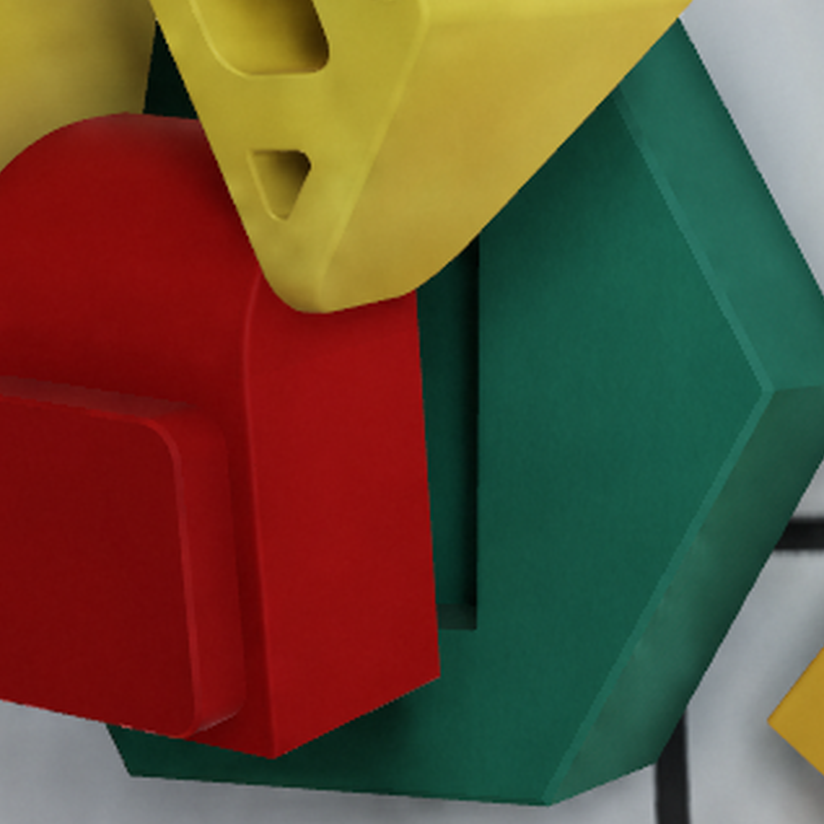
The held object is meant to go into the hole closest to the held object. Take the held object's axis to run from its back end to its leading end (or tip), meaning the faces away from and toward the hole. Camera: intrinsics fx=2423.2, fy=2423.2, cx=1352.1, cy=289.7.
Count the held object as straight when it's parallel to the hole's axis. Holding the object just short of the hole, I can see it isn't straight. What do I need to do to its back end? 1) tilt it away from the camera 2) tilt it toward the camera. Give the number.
2
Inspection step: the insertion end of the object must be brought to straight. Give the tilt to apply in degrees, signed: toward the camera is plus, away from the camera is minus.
-9°
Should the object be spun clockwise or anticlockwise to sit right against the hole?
anticlockwise
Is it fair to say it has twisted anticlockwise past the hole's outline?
No
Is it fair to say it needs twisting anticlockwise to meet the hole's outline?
Yes
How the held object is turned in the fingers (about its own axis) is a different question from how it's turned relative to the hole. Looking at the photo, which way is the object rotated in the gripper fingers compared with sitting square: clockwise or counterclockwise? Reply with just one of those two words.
clockwise
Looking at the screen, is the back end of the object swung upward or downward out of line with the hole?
downward
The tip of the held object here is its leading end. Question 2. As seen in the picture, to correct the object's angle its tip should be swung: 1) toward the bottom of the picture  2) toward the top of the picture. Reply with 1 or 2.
1
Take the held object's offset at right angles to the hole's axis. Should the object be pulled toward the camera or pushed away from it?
pushed
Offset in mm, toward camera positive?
13 mm
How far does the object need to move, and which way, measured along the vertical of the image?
1 mm toward the top
